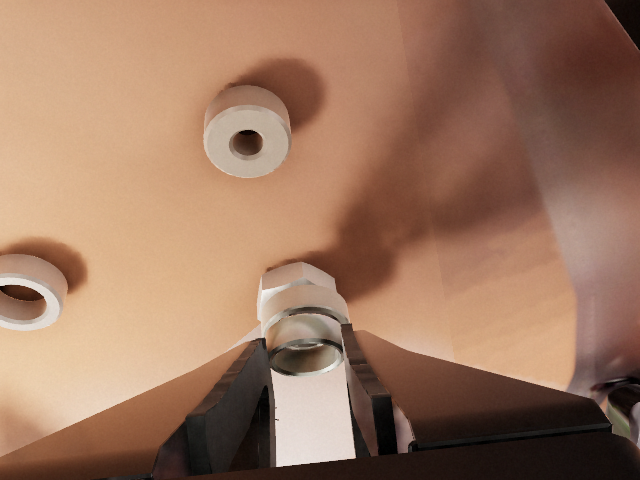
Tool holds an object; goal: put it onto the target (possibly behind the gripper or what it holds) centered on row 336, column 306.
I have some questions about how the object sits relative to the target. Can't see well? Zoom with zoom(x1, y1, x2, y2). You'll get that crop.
zoom(210, 220, 400, 410)
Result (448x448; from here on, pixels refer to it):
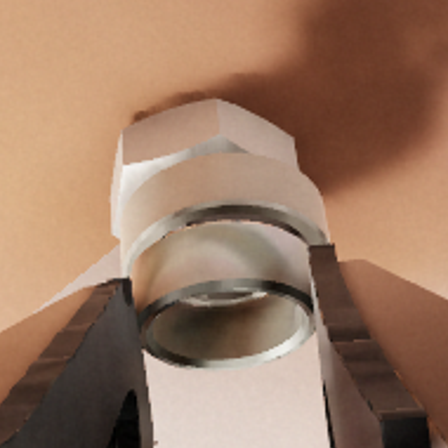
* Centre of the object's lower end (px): x=222, y=265
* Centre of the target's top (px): x=228, y=273
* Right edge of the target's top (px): x=334, y=263
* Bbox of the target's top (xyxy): [123, 203, 333, 338]
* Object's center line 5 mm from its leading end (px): x=226, y=312
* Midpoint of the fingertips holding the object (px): x=228, y=325
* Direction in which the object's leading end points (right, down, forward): [-0.09, -0.79, 0.61]
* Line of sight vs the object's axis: 60.2°
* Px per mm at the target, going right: 9.8
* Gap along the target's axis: 6 mm
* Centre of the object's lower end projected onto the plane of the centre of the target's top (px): x=218, y=220
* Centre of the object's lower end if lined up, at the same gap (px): x=232, y=318

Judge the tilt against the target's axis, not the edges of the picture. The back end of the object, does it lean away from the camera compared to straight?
Yes

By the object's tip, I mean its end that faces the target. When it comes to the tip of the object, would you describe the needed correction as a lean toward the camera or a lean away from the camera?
Away

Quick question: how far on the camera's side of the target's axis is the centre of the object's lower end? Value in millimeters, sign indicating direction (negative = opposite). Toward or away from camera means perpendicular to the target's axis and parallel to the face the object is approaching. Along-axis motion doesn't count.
8

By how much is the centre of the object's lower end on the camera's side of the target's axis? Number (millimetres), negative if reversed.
8
